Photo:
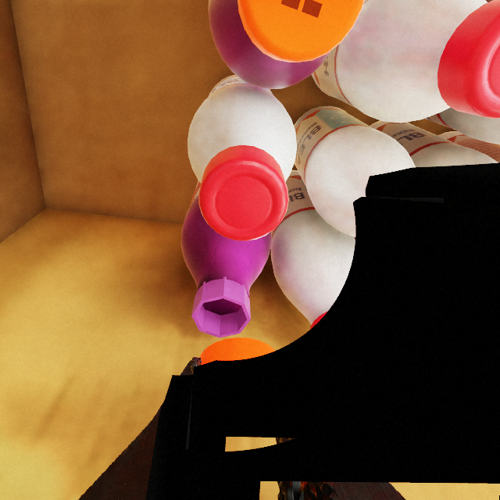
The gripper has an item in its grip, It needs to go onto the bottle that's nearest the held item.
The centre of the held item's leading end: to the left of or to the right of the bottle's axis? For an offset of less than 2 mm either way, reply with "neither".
right
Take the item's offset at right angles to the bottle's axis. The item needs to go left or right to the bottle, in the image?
Left
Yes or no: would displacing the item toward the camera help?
Yes
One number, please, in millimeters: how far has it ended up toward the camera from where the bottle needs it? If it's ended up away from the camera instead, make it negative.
-1.2 mm
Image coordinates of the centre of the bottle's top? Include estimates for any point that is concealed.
(221, 317)
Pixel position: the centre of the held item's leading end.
(239, 365)
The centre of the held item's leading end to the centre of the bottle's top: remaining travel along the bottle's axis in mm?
22.2 mm
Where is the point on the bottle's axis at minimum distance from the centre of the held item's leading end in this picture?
(218, 362)
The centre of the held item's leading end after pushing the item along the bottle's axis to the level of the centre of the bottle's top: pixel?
(239, 320)
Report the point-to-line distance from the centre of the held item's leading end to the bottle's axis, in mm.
7.9 mm
